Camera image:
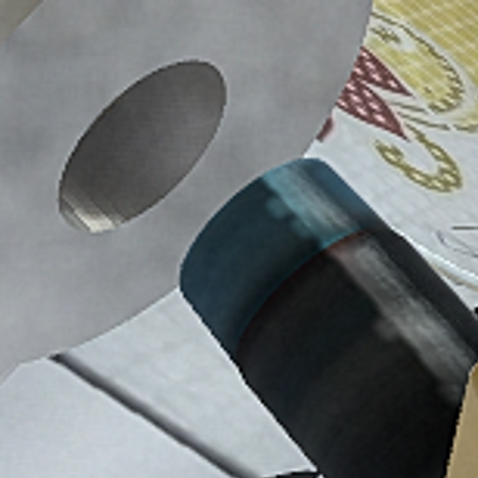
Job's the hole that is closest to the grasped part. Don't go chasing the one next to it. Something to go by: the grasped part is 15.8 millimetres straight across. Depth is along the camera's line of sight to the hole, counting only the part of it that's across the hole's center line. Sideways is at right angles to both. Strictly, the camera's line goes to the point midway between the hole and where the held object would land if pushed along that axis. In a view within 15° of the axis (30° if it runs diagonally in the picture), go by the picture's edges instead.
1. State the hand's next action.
Shift the grasped part 2.1 mm to the left and 2.6 mm away from the viewer. Then guide it straight in.
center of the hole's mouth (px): [142, 149]
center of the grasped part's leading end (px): [254, 231]
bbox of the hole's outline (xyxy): [57, 60, 225, 231]
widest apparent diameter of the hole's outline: 215 px
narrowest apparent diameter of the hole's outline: 105 px
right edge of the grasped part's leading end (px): [328, 162]
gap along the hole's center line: 13.7 mm
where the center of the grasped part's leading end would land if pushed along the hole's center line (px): [150, 118]
